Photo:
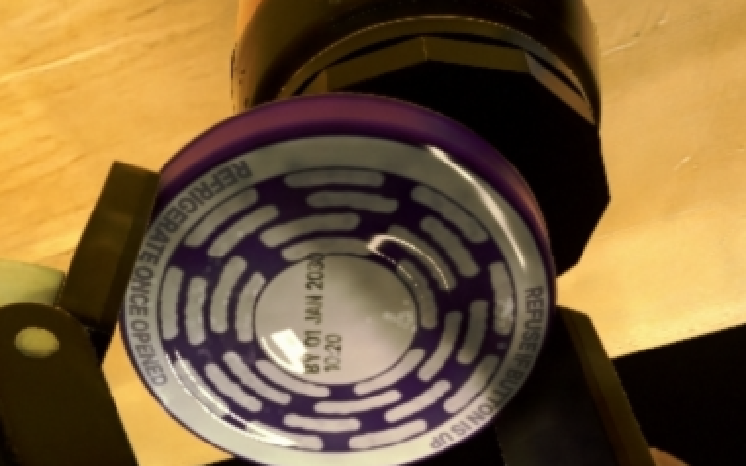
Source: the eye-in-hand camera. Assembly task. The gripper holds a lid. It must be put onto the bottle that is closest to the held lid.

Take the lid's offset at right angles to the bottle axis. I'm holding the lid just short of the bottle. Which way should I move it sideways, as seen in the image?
Right.

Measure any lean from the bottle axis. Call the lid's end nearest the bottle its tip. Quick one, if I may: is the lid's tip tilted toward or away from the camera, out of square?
Away

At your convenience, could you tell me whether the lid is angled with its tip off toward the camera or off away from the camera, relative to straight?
Away

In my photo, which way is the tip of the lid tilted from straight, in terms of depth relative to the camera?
Away from the camera
